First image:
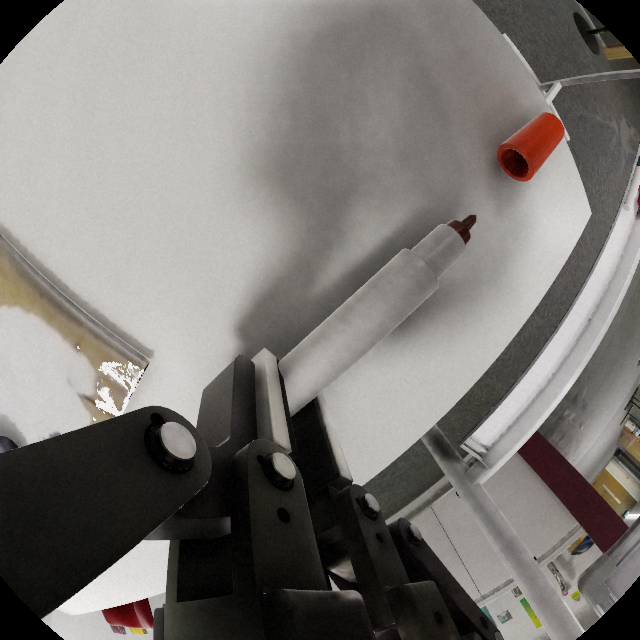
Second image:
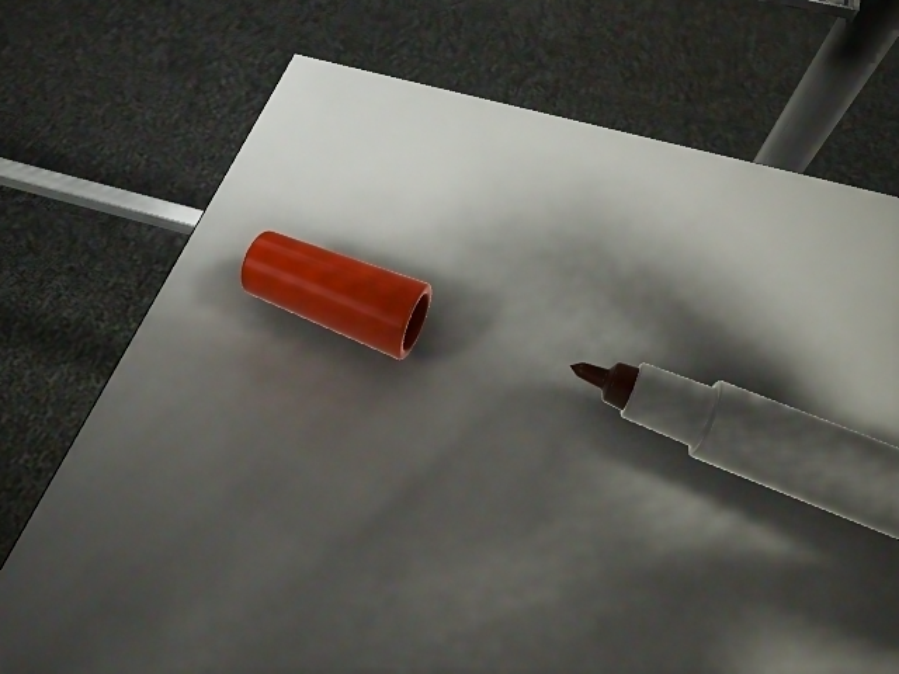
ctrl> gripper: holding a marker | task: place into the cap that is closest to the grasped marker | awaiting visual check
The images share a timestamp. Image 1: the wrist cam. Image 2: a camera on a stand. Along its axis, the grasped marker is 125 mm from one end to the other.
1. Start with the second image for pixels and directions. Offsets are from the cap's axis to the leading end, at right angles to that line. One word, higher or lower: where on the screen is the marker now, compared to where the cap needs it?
higher

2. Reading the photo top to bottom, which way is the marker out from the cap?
Toward the top

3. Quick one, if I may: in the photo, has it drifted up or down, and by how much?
Up, 2.9 mm

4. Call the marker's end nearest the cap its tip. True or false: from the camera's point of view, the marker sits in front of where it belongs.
True
